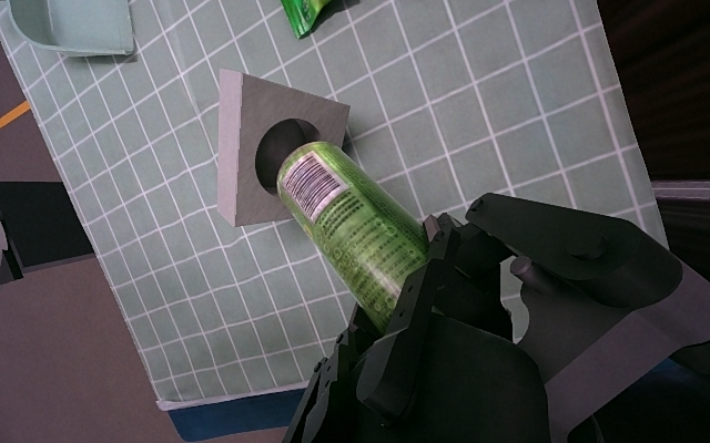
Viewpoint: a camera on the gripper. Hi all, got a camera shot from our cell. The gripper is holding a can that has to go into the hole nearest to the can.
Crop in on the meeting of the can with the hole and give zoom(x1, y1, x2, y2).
zoom(200, 60, 480, 340)
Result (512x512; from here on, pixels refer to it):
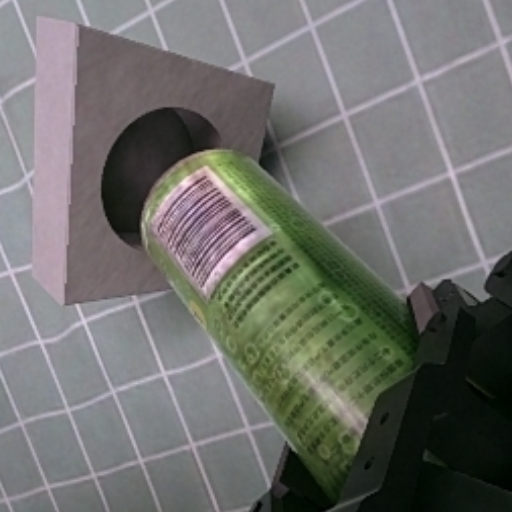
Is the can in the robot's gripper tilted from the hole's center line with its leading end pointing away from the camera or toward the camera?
Toward
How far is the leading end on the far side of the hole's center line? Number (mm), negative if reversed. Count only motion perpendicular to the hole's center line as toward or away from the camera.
10.3
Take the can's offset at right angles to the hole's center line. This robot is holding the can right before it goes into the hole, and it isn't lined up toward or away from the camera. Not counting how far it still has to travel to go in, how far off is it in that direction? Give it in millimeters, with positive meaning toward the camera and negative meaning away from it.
-10.3 mm
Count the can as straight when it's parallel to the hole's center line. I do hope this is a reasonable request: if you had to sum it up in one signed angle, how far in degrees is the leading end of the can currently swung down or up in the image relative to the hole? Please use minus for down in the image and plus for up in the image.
+15.6°
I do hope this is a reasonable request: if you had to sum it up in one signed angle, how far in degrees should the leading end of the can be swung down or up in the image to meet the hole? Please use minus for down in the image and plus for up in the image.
-15.6°
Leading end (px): x=200, y=206
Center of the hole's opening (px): x=172, y=185
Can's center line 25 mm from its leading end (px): x=233, y=243
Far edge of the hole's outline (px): x=220, y=211
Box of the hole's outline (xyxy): [100, 107, 229, 253]
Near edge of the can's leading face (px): x=151, y=183
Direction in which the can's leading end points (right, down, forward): [-0.60, -0.66, 0.45]
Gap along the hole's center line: 8.4 mm
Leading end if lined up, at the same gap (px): x=184, y=191
